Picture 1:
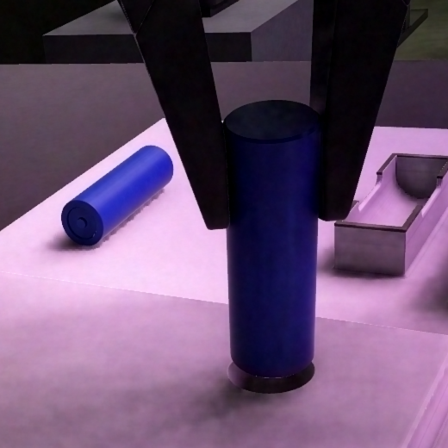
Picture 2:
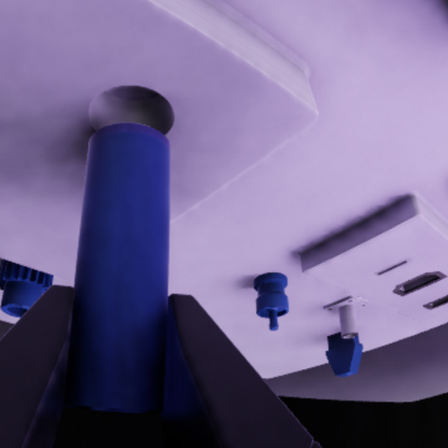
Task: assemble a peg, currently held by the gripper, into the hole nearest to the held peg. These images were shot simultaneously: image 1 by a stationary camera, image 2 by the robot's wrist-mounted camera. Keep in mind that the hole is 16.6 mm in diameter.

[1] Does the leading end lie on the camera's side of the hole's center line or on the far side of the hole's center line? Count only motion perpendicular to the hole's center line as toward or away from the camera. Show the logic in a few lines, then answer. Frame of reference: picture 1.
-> Picture 1: leading end at (271, 353), hole at (270, 369)
Picture 2: leading end at (129, 144), hole at (131, 117)
Let g be the gap along the axis, d the offset away from picture 1's camera, and s the offset to the right in picture 1
s ≈ 0.4 mm
In picture 1 it looks 3.1 mm out along the axis: 0.85 g + 0.52 d = 3.1
In picture 2 it looks 5.3 mm out along the axis: 0.71 g - 0.69 d + 0.09 s = 5.3
Solving: g = 5.1 mm, d = -2.4 mm
=> camera's side
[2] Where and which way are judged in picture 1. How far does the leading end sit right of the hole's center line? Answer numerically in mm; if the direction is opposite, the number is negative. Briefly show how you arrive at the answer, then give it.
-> Leading end at (271, 353), hole at (270, 369)
Gap along the axis ≈ 5.1 mm
Pushed straight in, it lands at (272, 376)
Its miss has a component of 2.1 px right
Scale that way ≈ 5.15 px/mm
Offset = 2.1 / 5.15 = 0.4 mm
=> 0.4
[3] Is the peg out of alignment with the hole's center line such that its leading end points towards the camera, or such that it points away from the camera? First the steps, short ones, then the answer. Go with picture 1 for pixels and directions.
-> If it were straight, the peg would be seen about 59° from end-on
It's seen about 52° from end-on
Its tail end leans 59 - 52 = 7° towards the camera, so its leading end points away from the camera
=> away
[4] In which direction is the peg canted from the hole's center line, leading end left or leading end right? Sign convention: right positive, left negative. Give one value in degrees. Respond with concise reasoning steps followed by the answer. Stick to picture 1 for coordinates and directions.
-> Leading end at (271, 353)
30 mm back along its center line: (271, 220)
If it were straight, that would be at (265, 210)
The difference has a component of 4.9 px right
At about 5.73 px/mm, that's 4.9 / 5.73 = 0.9 mm
Its tail end leans asin(0.9 / 30) = 2° that way, so its leading end points left
=> -2
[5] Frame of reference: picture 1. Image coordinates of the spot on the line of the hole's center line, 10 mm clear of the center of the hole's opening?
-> (268, 326)
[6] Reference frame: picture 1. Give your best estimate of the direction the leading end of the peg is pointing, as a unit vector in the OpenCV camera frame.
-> [0.13, 0.80, 0.59]
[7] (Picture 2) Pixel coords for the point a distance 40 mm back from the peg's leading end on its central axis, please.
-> (115, 354)
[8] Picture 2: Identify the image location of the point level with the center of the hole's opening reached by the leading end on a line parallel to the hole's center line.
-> (131, 125)
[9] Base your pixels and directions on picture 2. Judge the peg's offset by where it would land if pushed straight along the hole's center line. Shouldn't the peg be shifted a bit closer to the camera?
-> Yes
